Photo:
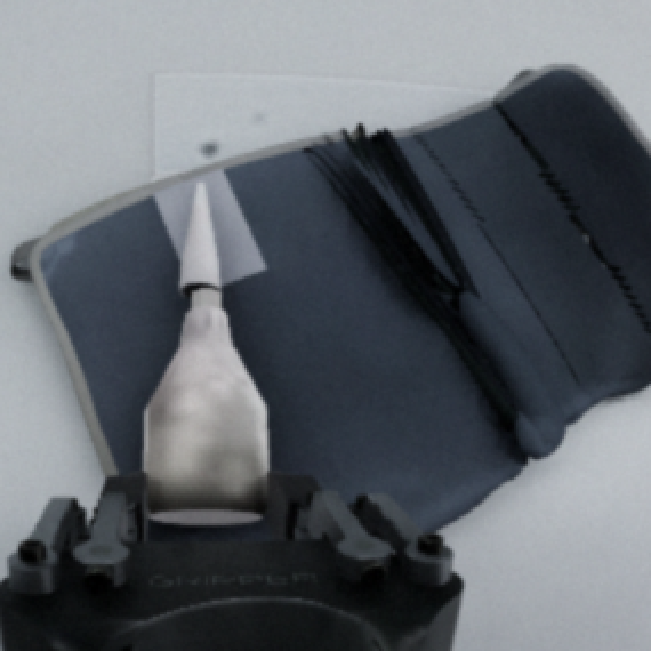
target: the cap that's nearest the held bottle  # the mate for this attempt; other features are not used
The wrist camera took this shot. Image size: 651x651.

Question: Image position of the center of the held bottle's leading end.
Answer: (206, 295)
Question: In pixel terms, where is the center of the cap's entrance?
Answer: (199, 291)
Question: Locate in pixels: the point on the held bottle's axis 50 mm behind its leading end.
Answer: (206, 420)
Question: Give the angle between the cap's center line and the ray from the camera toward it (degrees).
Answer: 62.7 degrees
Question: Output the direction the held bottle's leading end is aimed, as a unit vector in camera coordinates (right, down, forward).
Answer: [0.02, -0.92, 0.39]
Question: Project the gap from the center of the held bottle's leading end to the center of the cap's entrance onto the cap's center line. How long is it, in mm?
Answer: 0.7 mm
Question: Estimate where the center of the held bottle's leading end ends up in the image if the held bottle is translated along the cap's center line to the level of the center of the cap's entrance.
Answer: (206, 293)
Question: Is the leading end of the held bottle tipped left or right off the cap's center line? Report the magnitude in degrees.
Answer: left, 0.5 degrees
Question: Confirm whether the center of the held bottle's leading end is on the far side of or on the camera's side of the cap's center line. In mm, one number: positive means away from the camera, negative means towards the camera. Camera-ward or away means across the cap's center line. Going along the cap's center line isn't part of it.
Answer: +1.7
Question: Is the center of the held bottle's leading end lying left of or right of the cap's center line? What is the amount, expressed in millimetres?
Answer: right, 2.4 mm
